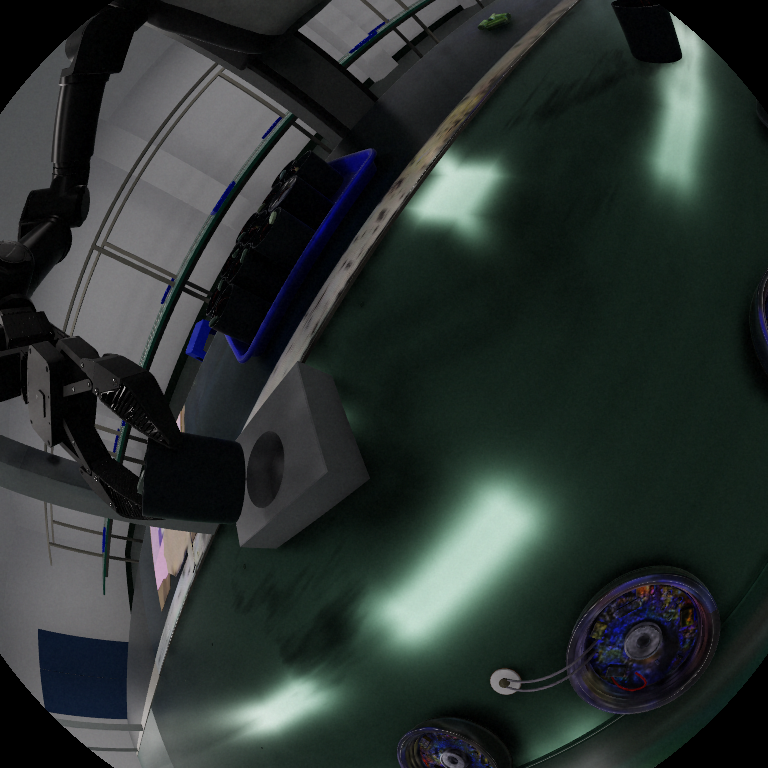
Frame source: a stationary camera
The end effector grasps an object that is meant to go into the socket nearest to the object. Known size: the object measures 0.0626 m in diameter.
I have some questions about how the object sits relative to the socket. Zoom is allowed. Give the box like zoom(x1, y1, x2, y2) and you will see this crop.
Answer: zoom(40, 370, 300, 630)
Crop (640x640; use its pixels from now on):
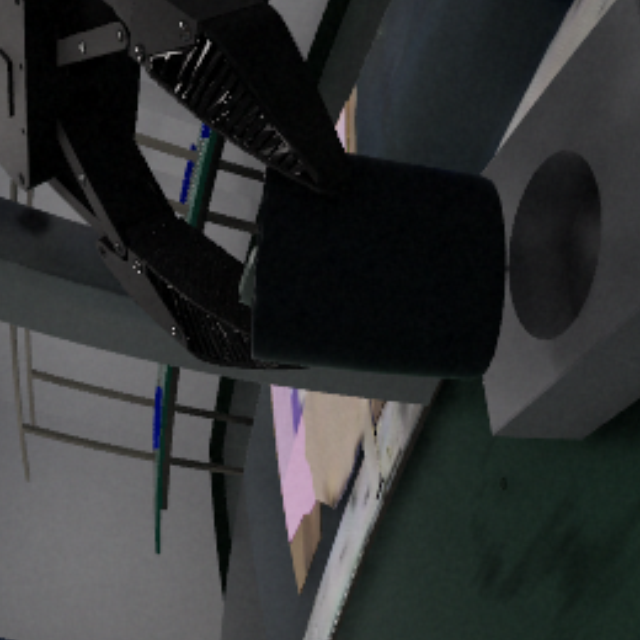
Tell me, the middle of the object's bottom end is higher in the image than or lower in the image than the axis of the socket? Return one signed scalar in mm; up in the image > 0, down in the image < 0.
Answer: -15
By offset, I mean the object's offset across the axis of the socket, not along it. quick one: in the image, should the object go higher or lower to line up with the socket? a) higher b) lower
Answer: a
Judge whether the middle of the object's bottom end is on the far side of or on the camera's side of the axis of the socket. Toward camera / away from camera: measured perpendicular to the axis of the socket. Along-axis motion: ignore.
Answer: Camera's side
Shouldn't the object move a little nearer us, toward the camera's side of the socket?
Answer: No
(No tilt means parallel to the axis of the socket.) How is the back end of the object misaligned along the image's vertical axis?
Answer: Tilted down
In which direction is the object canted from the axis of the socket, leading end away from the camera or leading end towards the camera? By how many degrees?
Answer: 7.9° towards
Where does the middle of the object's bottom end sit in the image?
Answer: (479, 277)
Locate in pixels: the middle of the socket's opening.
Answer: (550, 244)
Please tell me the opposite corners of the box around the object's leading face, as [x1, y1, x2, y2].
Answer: [456, 178, 508, 377]
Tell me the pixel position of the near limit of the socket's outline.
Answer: (599, 249)
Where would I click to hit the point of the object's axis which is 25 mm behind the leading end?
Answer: (400, 268)
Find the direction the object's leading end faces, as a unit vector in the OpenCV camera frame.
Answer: [0.75, 0.21, 0.62]
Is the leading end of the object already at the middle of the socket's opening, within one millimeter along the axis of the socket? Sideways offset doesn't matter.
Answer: No
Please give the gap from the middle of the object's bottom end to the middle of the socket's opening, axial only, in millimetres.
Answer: 26
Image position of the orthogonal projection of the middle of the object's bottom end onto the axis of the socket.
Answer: (479, 229)
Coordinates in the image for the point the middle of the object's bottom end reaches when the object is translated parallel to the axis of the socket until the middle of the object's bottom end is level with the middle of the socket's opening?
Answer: (552, 290)
